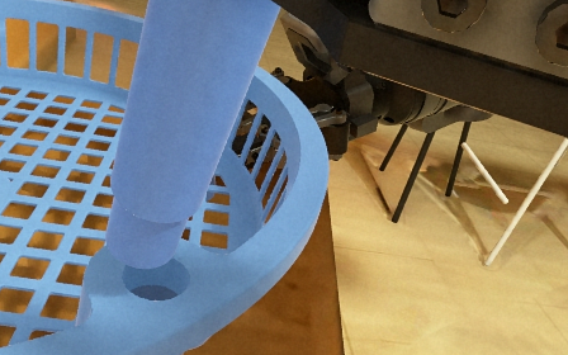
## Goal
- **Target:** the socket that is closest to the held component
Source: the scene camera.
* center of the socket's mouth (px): (156, 276)
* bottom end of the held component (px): (141, 241)
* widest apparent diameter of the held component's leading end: 72 px
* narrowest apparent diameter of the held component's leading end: 56 px
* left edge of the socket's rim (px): (122, 273)
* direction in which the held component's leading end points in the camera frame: [-0.31, 0.68, 0.67]
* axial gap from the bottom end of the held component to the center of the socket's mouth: 16.6 mm
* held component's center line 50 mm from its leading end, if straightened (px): (159, 46)
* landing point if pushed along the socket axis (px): (136, 290)
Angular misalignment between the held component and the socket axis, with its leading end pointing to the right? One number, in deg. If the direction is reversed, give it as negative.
-8
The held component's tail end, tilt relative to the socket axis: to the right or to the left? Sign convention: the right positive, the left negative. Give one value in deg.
+8
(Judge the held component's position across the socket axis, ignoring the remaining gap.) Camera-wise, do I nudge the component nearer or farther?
farther
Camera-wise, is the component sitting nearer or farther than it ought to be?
nearer
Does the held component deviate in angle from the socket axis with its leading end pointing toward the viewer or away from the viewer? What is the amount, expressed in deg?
away, 13 deg
